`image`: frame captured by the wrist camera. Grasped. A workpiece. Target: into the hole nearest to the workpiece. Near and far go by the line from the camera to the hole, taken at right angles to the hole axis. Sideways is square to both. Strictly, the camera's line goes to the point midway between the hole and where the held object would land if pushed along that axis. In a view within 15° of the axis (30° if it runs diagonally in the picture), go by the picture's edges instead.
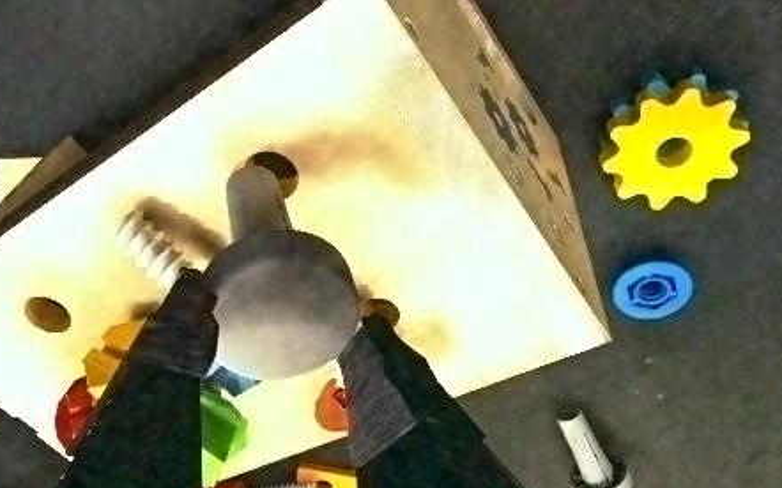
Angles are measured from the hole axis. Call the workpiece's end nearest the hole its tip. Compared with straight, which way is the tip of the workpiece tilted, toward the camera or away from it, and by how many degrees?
Away from the camera, 9.1°

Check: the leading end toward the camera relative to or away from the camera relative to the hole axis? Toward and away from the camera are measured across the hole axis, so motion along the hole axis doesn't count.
Away

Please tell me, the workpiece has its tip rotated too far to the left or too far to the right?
Too far to the left.

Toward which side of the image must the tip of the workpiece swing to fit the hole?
Right
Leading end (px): [252, 188]
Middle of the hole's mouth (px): [270, 176]
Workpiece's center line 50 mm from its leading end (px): [279, 308]
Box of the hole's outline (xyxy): [242, 151, 298, 201]
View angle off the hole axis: 33.1°
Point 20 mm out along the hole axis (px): [253, 218]
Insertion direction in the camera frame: [0.15, -0.60, 0.79]
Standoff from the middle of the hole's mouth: 6 mm
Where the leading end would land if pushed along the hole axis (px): [257, 176]
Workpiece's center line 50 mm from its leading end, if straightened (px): [198, 316]
